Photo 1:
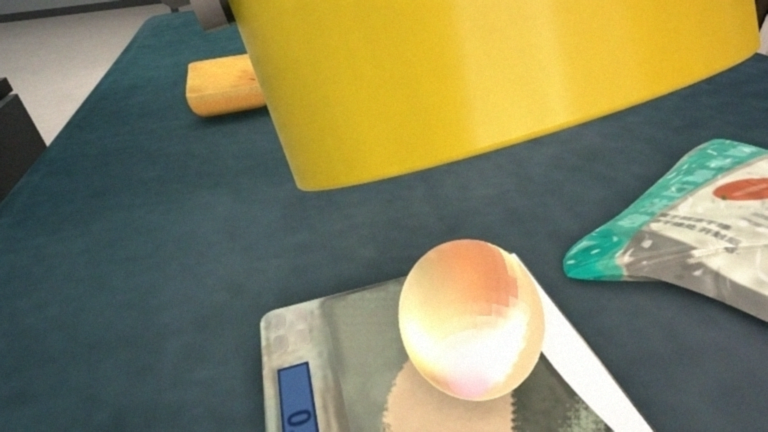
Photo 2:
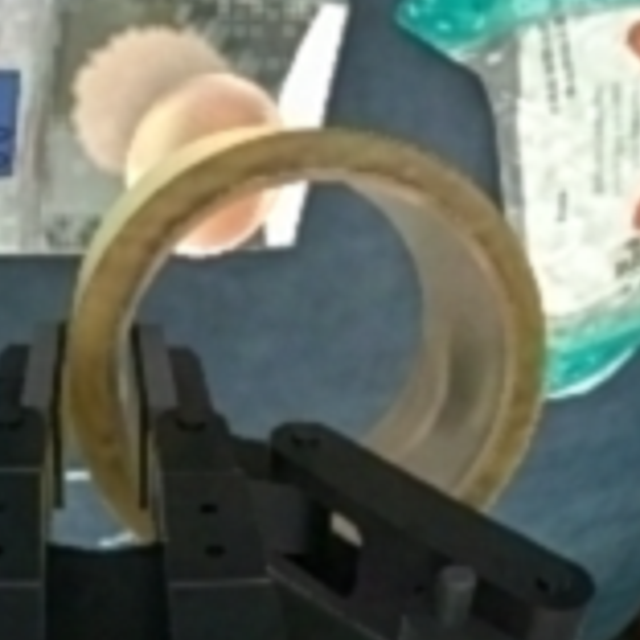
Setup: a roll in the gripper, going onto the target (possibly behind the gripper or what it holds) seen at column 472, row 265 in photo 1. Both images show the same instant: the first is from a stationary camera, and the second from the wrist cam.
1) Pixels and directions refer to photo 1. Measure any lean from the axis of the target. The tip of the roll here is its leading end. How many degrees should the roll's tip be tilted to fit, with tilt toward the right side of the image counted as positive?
-19°
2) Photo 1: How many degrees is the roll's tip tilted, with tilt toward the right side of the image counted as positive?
19°
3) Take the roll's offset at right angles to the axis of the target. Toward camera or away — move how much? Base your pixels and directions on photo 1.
2.1 mm away from the camera.
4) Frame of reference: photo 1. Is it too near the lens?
Yes
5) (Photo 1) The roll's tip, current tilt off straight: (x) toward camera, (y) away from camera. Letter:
x
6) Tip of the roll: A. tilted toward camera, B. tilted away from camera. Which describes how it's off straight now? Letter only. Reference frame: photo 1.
A
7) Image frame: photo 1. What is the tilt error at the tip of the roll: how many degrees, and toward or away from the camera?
20° toward the camera
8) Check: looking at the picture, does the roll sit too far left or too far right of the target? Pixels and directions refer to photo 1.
Too far right
